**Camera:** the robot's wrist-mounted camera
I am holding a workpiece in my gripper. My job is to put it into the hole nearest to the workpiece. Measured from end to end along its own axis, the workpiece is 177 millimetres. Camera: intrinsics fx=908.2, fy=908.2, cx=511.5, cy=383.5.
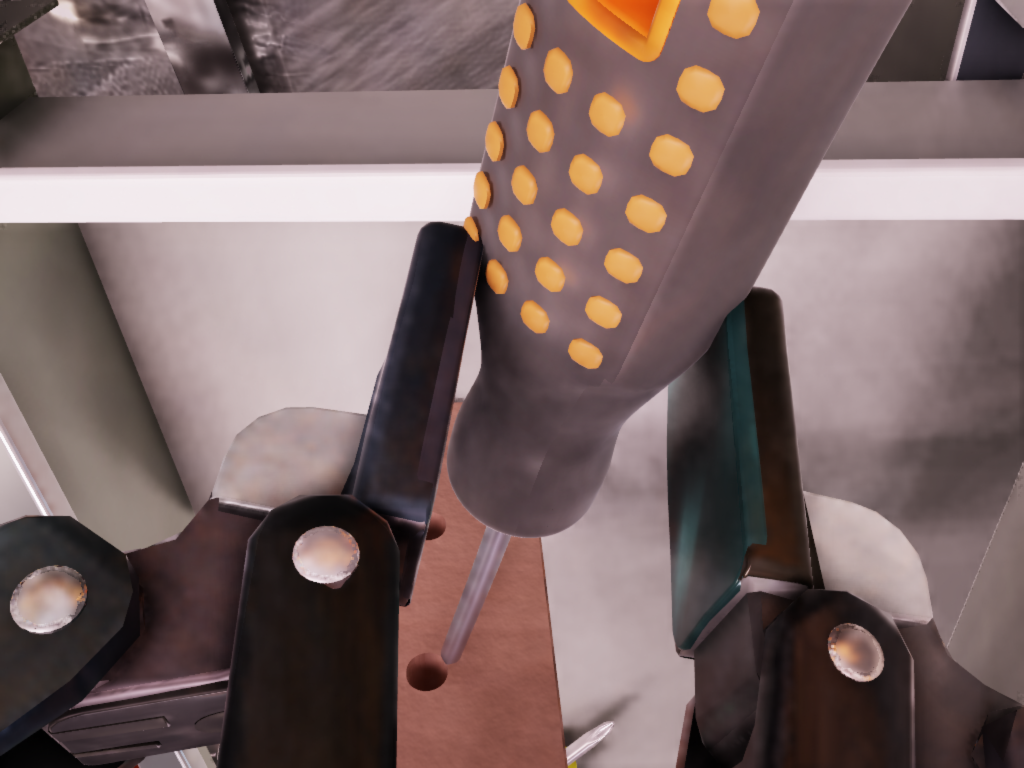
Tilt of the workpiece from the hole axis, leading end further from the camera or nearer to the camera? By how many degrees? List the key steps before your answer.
Leading end at (447, 661)
50 mm back along its center line: (491, 548)
If it were straight, that would be at (435, 498)
The difference has a component of 47.4 px nearer to the camera
At about 4.34 px/mm, that's 47.4 / 4.34 = 10.9 mm
Its back end leans asin(10.9 / 50) = 13° that way, so its leading end points further from the camera
So: further, 13°

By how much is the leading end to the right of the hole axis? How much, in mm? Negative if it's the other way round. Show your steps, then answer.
Leading end at (447, 661), hole at (427, 671)
Gap along the axis ≈ 8.9 mm
Pushed straight in, it lands at (449, 684)
Its miss has a component of 21.3 px to the right
Scale that way ≈ 4.58 px/mm
Offset = 21.3 / 4.58 = 4.7 mm
So: +4.7

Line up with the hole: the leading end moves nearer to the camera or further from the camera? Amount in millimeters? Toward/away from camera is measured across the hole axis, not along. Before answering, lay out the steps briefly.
Leading end at (447, 661), hole at (427, 671)
Gap along the axis ≈ 8.9 mm
Pushed straight in, it lands at (449, 684)
Its miss has a component of 15.9 px nearer to the camera
Scale that way ≈ 4.01 px/mm
Offset = 15.9 / 4.01 = 4.0 mm
So: further, 4.0 mm

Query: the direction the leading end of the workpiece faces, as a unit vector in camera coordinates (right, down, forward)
[-0.20, 0.62, 0.76]

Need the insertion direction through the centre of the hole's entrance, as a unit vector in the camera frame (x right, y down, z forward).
[0.00, 0.77, 0.64]
